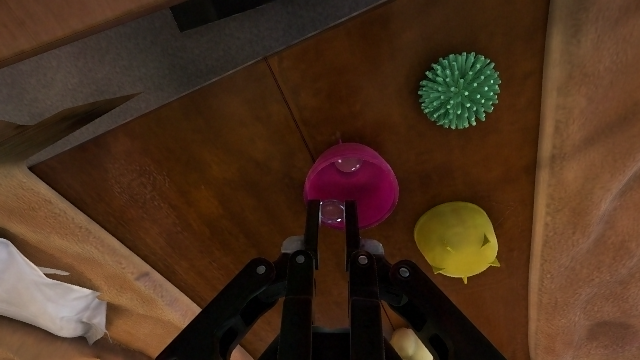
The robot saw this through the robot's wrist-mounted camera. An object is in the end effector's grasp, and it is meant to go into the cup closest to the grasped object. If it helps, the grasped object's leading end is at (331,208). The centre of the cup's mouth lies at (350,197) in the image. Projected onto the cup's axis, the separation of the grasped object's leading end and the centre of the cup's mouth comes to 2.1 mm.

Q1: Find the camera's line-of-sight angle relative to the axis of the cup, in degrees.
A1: 37°

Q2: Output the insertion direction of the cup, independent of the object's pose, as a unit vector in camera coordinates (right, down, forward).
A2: [0.04, -0.54, 0.84]

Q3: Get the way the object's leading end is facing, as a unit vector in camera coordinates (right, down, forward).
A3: [0.03, -0.62, 0.78]

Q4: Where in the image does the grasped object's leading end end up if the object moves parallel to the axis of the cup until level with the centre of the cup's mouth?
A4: (331,206)

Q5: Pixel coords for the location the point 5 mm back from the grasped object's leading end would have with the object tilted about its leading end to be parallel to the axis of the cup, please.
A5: (331,213)

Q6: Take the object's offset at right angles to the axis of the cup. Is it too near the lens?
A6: No

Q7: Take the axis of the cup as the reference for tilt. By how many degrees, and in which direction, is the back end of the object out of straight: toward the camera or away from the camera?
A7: 5°, away from the camera
